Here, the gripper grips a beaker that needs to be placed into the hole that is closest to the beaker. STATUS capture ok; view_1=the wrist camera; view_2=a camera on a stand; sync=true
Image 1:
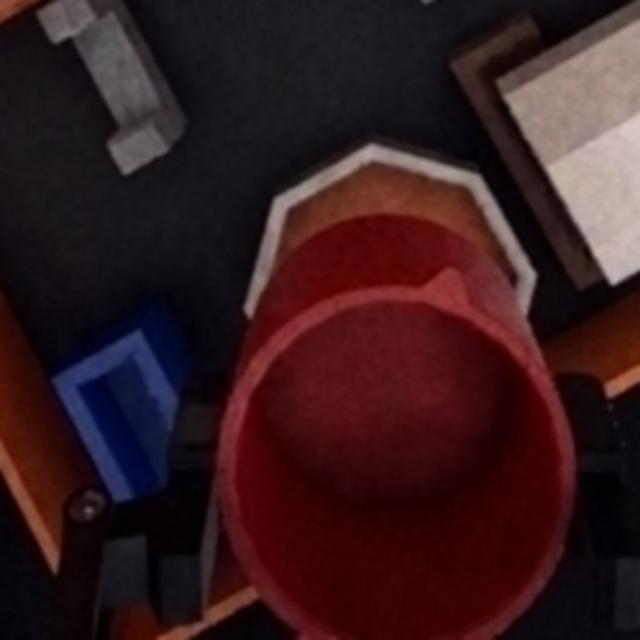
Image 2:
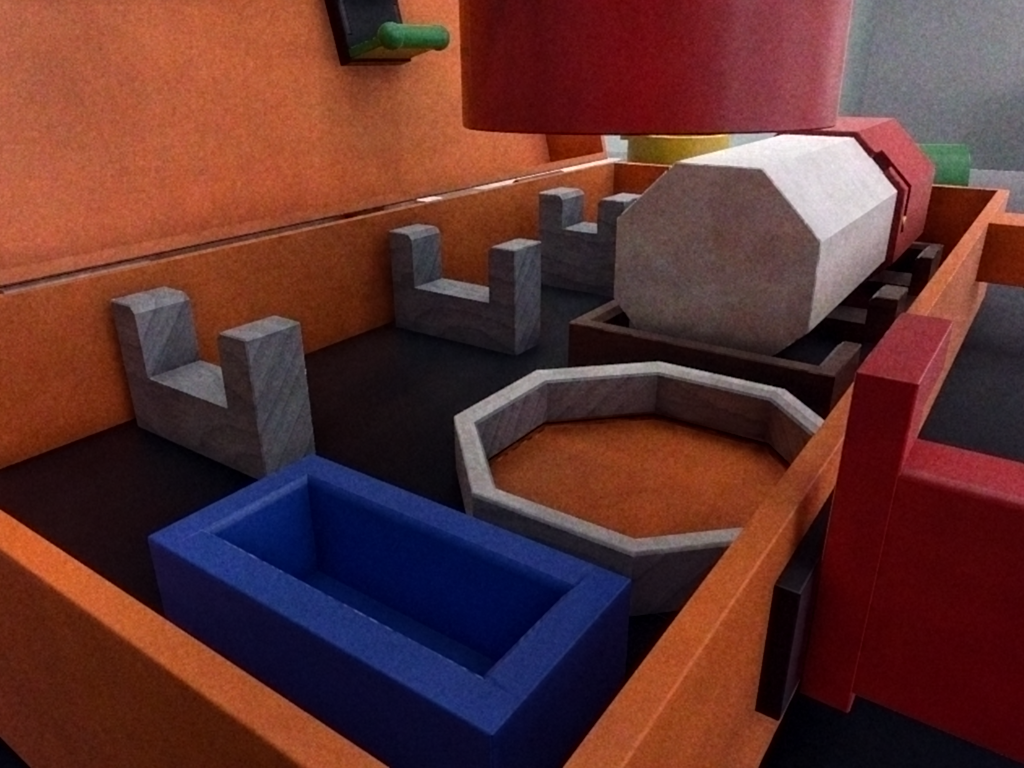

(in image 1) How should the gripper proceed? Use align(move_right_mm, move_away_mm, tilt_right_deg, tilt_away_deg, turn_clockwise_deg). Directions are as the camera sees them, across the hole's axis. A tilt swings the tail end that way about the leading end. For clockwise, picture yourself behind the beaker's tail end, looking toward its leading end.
align(0.8, 6.2, -1, 2, 0)

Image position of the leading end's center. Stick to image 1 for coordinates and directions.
[388, 360]

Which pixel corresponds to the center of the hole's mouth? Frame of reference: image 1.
[389, 293]

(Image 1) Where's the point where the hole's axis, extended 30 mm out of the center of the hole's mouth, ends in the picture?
[392, 346]

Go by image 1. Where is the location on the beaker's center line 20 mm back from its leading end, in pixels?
[391, 407]

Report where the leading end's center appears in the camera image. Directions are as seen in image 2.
[642, 126]

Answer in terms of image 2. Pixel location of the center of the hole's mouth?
[650, 433]

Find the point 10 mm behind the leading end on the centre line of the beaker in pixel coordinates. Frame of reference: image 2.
[645, 56]

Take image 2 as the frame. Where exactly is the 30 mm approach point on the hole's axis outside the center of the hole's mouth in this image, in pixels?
[661, 265]

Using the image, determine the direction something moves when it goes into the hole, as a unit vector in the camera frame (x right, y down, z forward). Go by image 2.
[0.01, 0.92, 0.39]

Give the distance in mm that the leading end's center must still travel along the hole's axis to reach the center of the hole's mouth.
51 mm

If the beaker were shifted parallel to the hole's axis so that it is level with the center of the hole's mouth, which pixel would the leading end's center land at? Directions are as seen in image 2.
[626, 421]

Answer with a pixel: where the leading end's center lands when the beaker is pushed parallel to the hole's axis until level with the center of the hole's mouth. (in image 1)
[385, 267]

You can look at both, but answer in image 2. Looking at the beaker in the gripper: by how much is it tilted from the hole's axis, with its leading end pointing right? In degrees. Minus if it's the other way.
0
